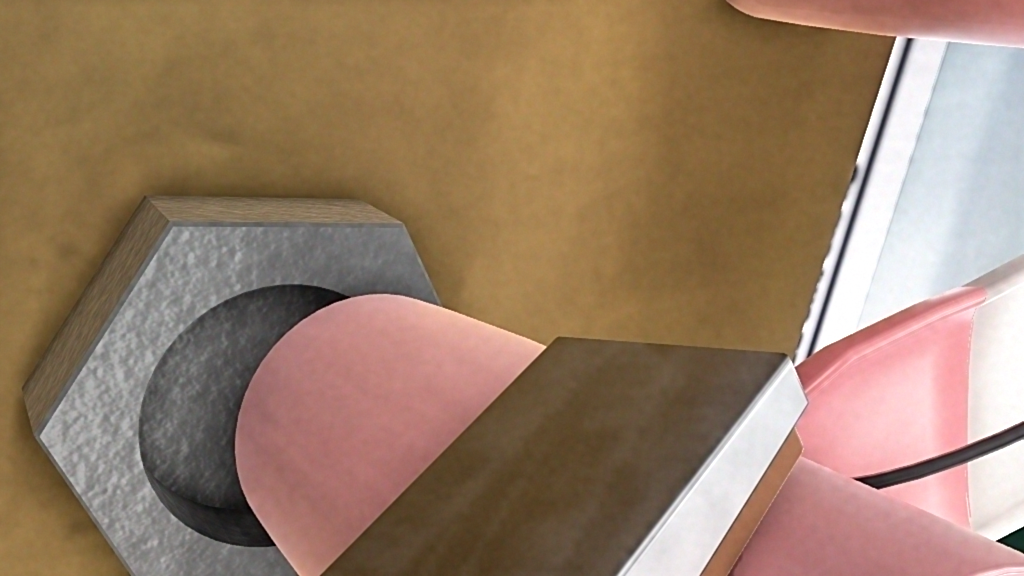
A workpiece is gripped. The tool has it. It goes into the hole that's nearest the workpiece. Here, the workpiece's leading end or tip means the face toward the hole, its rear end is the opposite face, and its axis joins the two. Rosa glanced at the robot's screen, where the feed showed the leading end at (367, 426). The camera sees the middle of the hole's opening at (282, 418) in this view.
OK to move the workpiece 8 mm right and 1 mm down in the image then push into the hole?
Not yet. That move goes the wrong way. Tilt the workpiece's rear end 4 degrees left and 3 degrees down in the image, pivoting on its leading end. Move the workpiece 8 mm left and 1 mm down in the image. Then push it straight in.
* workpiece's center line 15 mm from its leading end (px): (417, 463)
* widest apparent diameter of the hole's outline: 286 px
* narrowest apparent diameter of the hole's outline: 249 px
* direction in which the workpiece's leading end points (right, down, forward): [-0.51, -0.19, 0.84]
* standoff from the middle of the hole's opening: 10 mm
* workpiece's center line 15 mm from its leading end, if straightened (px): (410, 471)
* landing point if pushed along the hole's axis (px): (341, 400)
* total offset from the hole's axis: 8 mm
